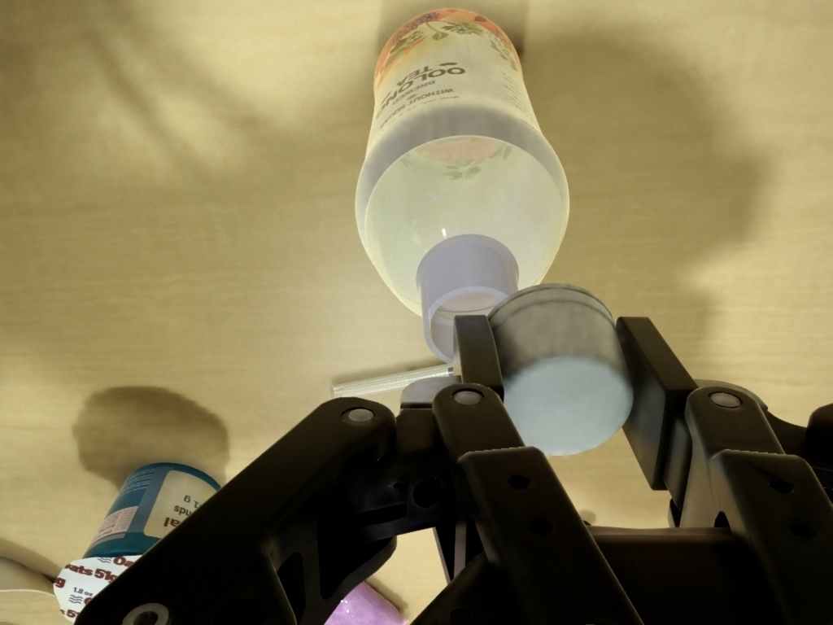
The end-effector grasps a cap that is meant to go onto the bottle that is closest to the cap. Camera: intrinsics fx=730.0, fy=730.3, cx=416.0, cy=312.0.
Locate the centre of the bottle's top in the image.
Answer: (474, 329)
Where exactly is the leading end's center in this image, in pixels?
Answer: (545, 337)
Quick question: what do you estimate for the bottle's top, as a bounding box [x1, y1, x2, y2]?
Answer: [423, 286, 525, 368]
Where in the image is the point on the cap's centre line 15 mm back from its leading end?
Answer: (555, 379)
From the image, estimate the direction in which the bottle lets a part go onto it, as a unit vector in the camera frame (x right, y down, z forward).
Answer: [0.00, -0.57, 0.82]
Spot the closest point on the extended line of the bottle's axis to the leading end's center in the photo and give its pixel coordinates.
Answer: (476, 345)
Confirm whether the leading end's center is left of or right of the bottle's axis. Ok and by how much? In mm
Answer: 16.3 mm right
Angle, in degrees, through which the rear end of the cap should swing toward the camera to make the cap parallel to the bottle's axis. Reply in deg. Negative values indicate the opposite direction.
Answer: 1
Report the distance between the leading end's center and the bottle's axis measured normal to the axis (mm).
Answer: 16.4
